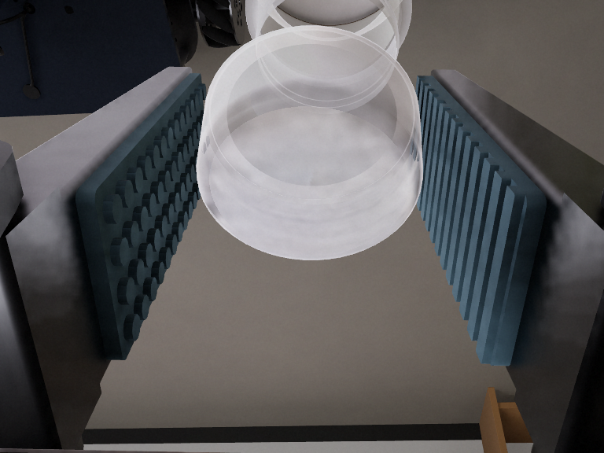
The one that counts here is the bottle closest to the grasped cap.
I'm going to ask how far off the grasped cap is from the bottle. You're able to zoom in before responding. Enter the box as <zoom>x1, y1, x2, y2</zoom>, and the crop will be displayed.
<zoom>190, 0, 490, 300</zoom>
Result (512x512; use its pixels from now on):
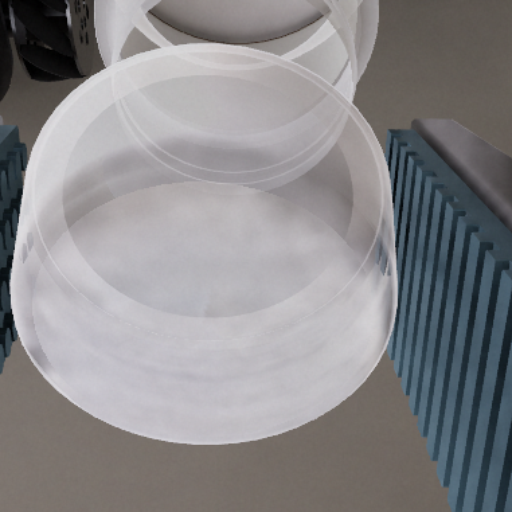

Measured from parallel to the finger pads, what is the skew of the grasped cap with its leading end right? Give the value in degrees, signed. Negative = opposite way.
1

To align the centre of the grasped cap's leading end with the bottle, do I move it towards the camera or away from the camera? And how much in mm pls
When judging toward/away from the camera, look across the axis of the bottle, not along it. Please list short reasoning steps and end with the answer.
Leading end at (207, 209), bottle at (233, 85)
Gap along the axis ≈ 27.4 mm
Pushed straight on, it lands at (212, 88)
Its miss has a component of 3.9 px away from the camera
Scale that way ≈ 6.66 px/mm
Offset = 3.9 / 6.66 = 0.6 mm
=> Towards, 0.6 mm

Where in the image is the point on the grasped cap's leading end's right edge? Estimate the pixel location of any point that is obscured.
(387, 214)

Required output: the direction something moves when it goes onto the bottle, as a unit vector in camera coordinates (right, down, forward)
[0.04, -0.74, 0.68]

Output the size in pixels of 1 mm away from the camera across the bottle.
6.7

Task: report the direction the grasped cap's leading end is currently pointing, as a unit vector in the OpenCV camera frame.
[0.04, -0.72, 0.69]

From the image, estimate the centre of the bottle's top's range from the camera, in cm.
13.5 cm
